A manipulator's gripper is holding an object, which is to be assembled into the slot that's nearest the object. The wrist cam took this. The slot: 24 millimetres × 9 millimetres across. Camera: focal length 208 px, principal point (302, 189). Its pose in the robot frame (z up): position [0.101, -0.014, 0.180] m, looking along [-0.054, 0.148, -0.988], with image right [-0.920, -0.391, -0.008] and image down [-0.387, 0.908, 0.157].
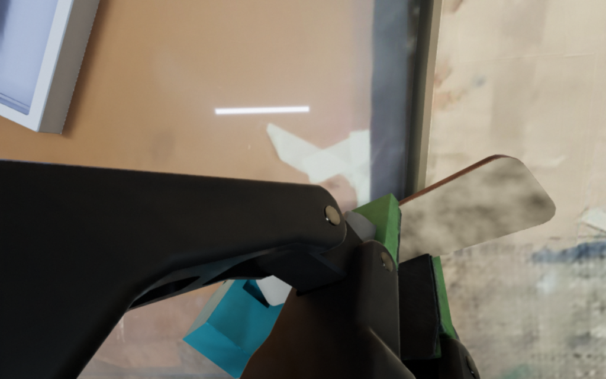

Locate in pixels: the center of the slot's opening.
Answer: (258, 292)
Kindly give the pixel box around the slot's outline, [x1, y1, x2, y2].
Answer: [242, 277, 273, 308]
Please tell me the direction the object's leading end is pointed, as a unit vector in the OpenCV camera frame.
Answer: [-0.67, 0.50, 0.55]
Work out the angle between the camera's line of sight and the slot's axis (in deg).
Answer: 32°
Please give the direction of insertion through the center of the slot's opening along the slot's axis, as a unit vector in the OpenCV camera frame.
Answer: [-0.60, 0.59, 0.54]
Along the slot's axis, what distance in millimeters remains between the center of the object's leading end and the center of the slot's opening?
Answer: 9.8 mm
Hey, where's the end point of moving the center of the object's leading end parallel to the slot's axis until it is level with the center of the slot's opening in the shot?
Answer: (258, 293)
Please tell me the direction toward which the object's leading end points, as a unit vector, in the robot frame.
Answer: [0.40, 0.79, -0.46]
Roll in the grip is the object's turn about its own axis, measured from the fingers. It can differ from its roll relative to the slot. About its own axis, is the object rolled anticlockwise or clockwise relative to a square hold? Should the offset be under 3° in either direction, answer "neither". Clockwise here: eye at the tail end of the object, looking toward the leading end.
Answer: Clockwise
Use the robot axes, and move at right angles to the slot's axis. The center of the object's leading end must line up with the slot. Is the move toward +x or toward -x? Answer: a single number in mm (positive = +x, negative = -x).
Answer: +0.4
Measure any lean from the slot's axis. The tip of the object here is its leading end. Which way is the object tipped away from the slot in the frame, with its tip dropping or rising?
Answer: rising
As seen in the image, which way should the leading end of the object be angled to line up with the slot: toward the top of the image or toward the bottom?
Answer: bottom
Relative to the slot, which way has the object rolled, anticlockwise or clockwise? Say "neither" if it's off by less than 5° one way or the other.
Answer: Clockwise
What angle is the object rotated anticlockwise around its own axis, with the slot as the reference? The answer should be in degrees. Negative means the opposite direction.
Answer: -19
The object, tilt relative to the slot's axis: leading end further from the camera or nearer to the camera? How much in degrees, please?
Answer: Nearer, 1°
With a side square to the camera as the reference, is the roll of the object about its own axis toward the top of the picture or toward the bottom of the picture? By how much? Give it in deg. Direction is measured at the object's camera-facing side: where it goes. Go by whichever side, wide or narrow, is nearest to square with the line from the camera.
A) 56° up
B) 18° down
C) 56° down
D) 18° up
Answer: B
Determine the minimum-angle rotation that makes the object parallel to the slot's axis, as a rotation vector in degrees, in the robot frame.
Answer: [3, 2, 6]
